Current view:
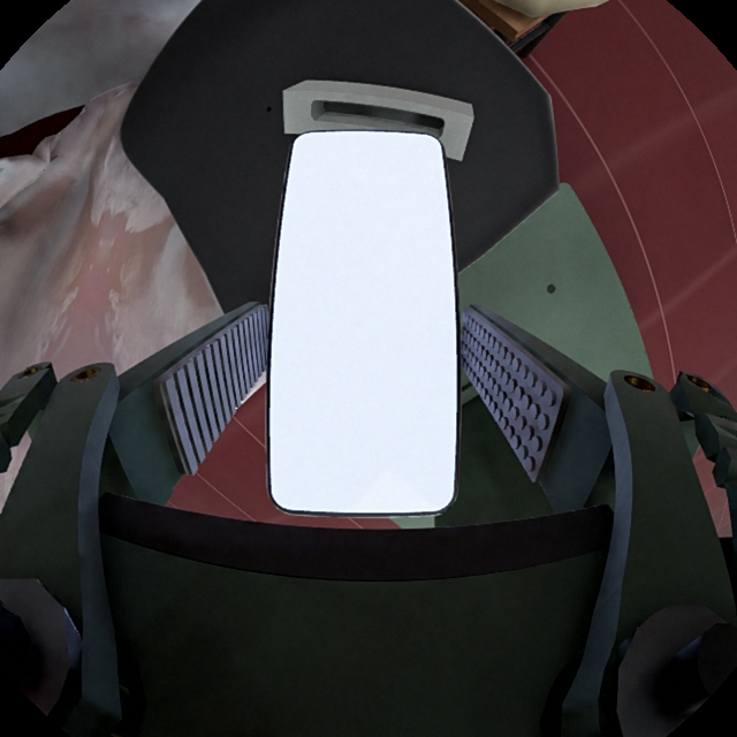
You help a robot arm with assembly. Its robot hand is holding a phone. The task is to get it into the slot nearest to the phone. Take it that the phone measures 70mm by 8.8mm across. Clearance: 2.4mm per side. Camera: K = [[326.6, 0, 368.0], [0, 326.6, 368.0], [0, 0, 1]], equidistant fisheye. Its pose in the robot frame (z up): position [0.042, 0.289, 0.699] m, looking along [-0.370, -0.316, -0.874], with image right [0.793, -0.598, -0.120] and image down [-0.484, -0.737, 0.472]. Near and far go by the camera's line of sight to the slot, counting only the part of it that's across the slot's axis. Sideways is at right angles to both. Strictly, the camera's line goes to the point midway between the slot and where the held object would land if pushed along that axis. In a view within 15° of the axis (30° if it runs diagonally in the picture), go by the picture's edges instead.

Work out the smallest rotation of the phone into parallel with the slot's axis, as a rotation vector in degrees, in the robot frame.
[-26, 11, -8]
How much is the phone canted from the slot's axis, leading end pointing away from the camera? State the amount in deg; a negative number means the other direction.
-16
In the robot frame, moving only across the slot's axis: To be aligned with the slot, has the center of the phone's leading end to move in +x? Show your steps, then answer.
Move right ≈ -2.6 mm, along [0.25, -0.94, -0.24]
Move away from the camera ≈ 1.8 mm, along [-0.88, -0.12, -0.46]
x: -2.6 × 0.25 + 1.8 × -0.88 = -2.2 mm
So: no
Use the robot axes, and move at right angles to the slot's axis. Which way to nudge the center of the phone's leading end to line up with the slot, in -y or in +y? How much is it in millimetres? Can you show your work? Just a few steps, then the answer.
Move right ≈ -2.6 mm, along [0.25, -0.94, -0.24]
Move away from the camera ≈ 1.8 mm, along [-0.88, -0.12, -0.46]
y: -2.6 × -0.94 + 1.8 × -0.12 = 2.2 mm
So: +y, 2.2 mm
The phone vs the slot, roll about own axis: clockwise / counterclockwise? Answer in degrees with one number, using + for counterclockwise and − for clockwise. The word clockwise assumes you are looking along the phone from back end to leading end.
1
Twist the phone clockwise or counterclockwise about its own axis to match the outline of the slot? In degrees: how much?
clockwise, 1 degree
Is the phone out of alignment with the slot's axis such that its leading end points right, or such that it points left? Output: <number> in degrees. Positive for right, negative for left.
-24
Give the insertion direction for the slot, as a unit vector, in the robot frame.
[0.40, 0.33, -0.86]
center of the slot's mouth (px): (375, 116)
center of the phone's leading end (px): (367, 133)
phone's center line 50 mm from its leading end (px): (366, 220)
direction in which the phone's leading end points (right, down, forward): [0.01, -1.00, 0.07]
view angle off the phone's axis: 45 degrees
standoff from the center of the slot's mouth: 33.0 mm
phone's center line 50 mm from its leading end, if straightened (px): (335, 176)
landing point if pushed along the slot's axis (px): (381, 117)
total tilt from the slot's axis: 29 degrees
